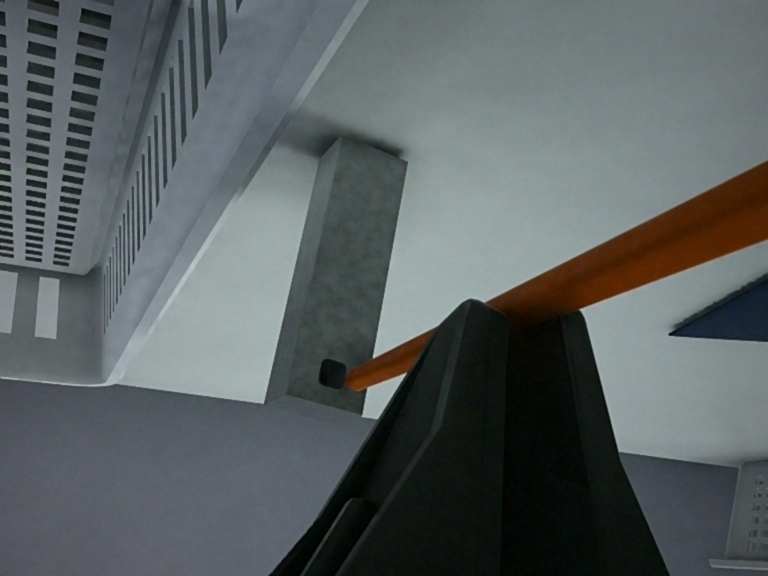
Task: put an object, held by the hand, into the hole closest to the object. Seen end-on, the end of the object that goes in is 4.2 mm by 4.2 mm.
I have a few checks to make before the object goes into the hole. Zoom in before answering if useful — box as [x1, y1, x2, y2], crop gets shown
[270, 320, 410, 460]
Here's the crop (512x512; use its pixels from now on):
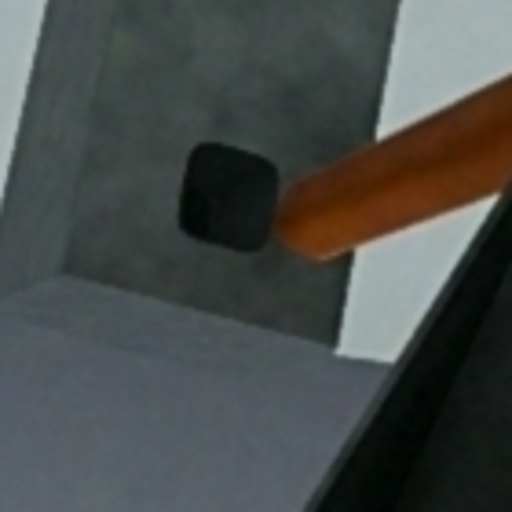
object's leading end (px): (305, 222)
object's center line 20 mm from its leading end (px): (460, 154)
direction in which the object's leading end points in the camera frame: [-0.44, 0.28, 0.85]
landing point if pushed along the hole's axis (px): (276, 233)

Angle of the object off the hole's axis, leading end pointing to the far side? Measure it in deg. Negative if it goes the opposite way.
-1

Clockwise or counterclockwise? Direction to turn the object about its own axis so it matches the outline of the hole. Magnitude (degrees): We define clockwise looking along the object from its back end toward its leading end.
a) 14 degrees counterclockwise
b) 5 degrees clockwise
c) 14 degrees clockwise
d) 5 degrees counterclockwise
a

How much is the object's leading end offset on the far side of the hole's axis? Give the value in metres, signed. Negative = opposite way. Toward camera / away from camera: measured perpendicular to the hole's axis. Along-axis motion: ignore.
0.0020

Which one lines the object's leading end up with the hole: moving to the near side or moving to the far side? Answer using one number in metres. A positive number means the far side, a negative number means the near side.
-0.0020
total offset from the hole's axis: 0.0037 m
